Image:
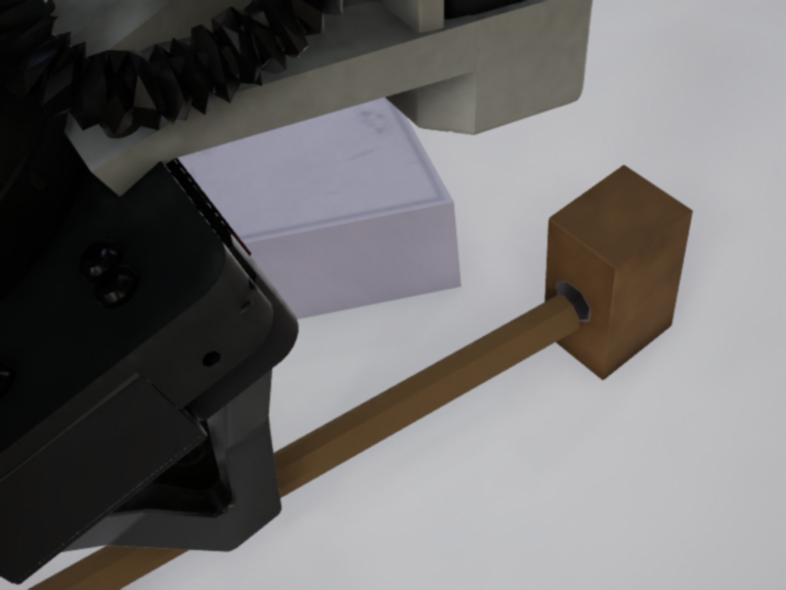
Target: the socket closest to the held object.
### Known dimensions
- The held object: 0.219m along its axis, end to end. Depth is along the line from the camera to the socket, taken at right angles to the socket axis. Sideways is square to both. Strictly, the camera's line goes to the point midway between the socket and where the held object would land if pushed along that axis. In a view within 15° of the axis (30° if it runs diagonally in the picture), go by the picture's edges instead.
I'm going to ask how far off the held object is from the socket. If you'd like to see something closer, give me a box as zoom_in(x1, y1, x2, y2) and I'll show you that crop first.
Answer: zoom_in(490, 260, 620, 390)
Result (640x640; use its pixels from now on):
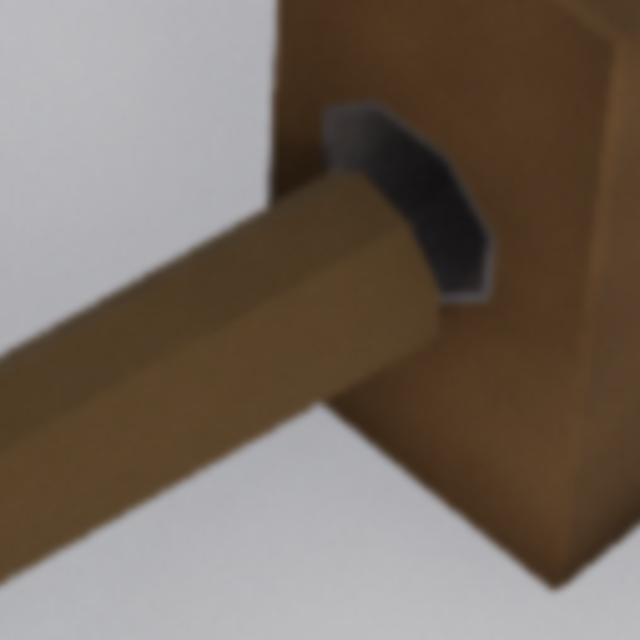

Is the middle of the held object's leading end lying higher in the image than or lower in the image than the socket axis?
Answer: lower

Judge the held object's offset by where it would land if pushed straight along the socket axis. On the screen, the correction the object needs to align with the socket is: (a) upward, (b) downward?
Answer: (a) upward

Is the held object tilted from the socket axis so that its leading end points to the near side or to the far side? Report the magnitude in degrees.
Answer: 6° to the near side

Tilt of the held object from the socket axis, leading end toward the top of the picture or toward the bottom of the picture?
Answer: down

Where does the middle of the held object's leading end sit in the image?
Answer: x=383, y=254

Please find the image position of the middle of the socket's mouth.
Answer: x=406, y=203

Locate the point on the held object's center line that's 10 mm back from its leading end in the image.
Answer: x=206, y=353

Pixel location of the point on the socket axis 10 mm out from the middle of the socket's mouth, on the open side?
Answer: x=252, y=320

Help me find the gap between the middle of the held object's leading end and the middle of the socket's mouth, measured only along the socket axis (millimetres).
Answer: 2.0

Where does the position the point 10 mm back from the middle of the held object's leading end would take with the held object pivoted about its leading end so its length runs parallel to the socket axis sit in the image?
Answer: x=228, y=371

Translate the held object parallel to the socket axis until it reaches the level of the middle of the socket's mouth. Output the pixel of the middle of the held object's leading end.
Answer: x=413, y=231
